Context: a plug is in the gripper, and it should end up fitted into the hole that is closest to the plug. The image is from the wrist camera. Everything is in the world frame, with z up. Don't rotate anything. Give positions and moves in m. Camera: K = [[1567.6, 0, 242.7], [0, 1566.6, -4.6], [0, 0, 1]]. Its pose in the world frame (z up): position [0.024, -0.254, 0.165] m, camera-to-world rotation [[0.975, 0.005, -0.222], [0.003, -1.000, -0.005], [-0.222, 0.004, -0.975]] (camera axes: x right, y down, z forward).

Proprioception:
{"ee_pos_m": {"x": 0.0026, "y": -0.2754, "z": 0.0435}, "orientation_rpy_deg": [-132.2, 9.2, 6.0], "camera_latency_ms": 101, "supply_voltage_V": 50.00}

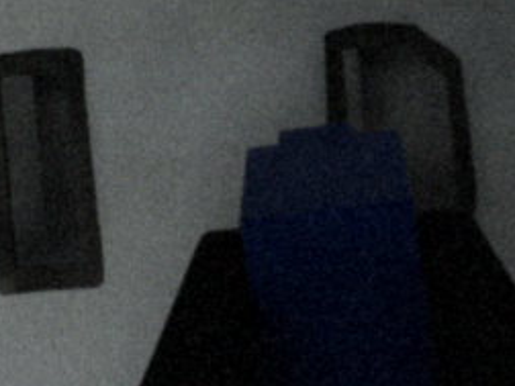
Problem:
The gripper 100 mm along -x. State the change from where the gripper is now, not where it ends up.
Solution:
{"x": -0.1000, "y": 0.0000, "z": 0.0000}

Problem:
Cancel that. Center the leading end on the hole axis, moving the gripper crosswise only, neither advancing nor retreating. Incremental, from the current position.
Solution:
{"x": 0.0037, "y": 0.0054, "z": 0.0000}
